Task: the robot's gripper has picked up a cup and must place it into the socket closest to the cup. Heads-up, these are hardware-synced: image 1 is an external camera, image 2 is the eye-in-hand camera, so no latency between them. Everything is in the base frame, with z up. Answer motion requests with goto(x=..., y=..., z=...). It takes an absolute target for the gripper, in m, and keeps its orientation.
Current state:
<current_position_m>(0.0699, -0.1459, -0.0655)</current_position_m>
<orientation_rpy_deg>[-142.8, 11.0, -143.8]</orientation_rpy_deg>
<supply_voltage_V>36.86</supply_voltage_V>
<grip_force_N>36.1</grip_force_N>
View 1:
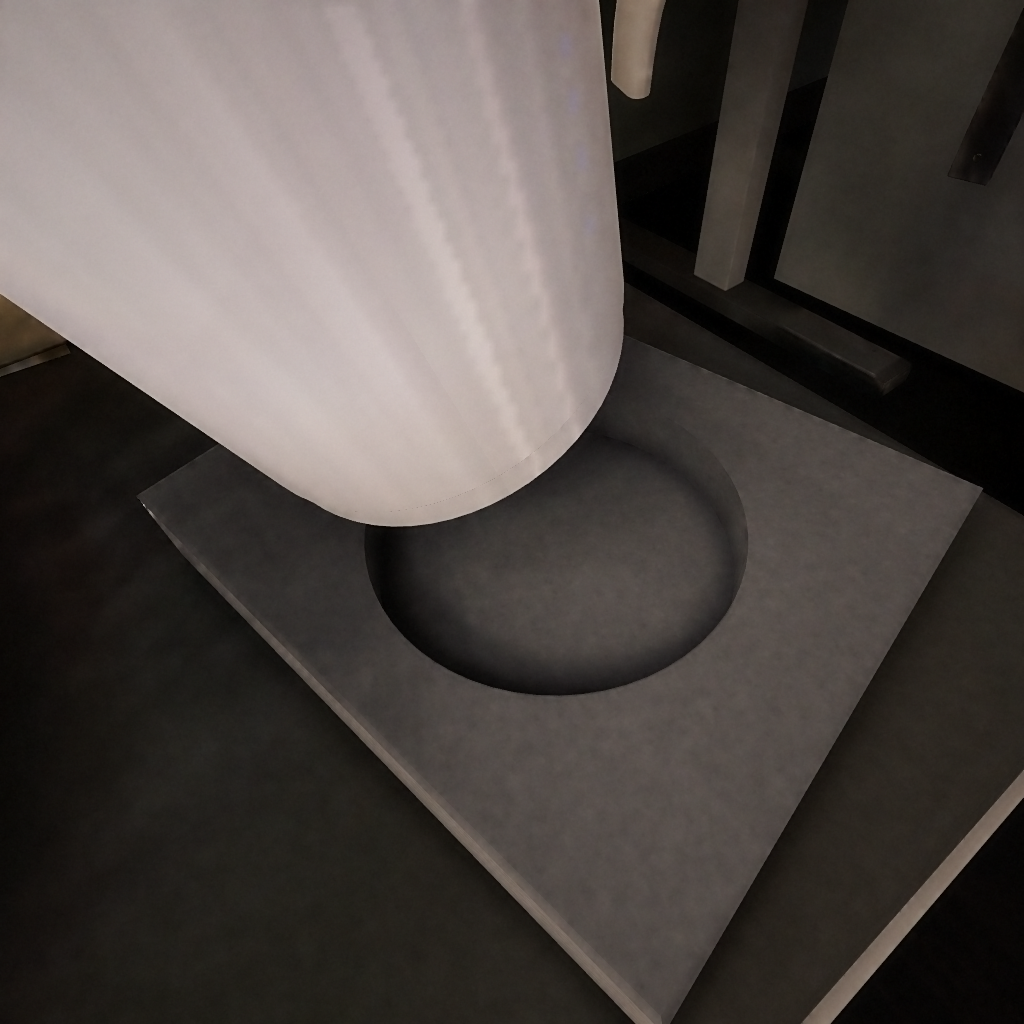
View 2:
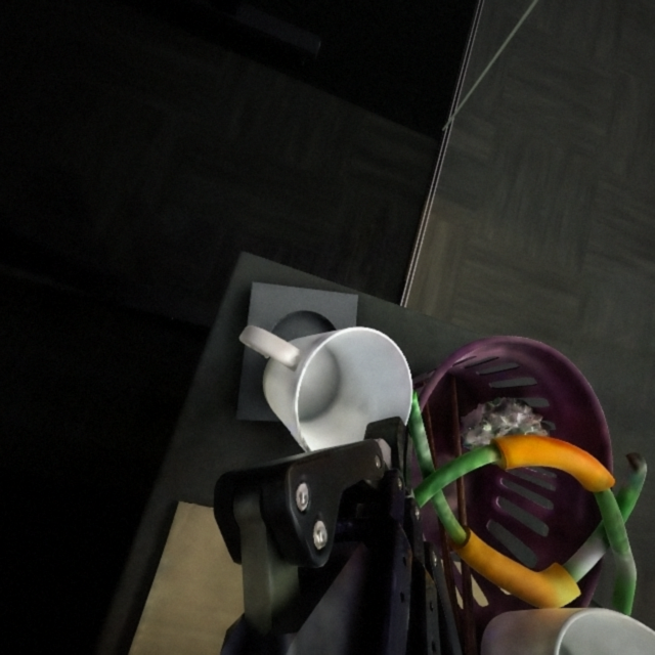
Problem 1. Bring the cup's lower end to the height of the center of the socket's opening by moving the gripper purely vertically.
goto(x=0.0699, y=-0.1459, z=-0.0880)
